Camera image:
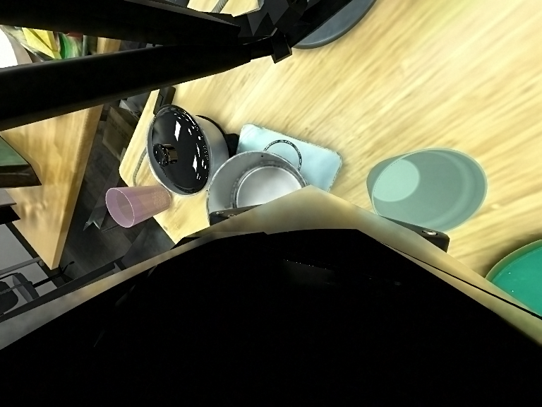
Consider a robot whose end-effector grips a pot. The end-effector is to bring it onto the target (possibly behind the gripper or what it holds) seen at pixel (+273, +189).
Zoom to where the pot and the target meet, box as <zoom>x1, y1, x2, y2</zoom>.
<zoom>200, 110, 430, 340</zoom>
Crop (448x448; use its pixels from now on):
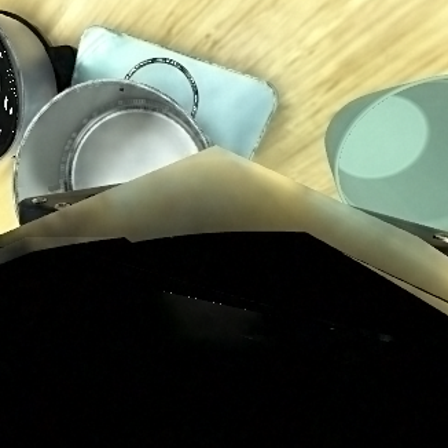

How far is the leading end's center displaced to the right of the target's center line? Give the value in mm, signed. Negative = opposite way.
1.4

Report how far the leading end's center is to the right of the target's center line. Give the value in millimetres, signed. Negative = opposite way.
1.4

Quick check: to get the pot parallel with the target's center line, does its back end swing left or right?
Left

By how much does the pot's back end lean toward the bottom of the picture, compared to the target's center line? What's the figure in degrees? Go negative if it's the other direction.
-9.4

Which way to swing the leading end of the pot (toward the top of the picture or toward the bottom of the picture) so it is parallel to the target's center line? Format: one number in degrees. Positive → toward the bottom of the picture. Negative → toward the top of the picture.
-9.4

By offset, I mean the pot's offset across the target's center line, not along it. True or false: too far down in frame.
True

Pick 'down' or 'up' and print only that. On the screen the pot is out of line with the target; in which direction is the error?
down

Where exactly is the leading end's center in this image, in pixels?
(135, 180)

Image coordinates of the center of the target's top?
(142, 154)

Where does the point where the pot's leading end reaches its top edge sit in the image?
(138, 105)

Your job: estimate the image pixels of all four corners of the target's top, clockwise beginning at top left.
(83, 20), (285, 87), (196, 274), (45, 199)

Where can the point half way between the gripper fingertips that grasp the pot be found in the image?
(215, 191)

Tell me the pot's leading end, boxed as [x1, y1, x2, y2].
[69, 105, 209, 251]

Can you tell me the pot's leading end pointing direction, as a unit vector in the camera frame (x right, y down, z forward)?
[0.25, -0.13, 0.96]

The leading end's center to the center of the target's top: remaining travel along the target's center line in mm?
Hard to tell from this far: roughly 1 to 26 mm. A closer look would settle it.

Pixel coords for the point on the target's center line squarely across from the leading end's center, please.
(133, 159)

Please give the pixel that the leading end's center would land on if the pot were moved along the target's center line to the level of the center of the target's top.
(144, 172)
